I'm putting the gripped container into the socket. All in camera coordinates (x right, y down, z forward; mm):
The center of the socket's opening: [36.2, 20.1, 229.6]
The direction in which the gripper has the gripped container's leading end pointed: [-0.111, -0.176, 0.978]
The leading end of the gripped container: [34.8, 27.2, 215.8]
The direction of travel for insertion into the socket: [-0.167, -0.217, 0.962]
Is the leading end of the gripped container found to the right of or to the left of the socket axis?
Left
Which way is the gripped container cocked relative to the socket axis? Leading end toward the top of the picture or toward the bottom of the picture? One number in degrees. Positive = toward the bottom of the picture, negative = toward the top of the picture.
2
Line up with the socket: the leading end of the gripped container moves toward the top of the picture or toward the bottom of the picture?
Up
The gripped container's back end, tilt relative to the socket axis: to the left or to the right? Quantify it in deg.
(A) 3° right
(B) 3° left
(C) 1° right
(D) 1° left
B
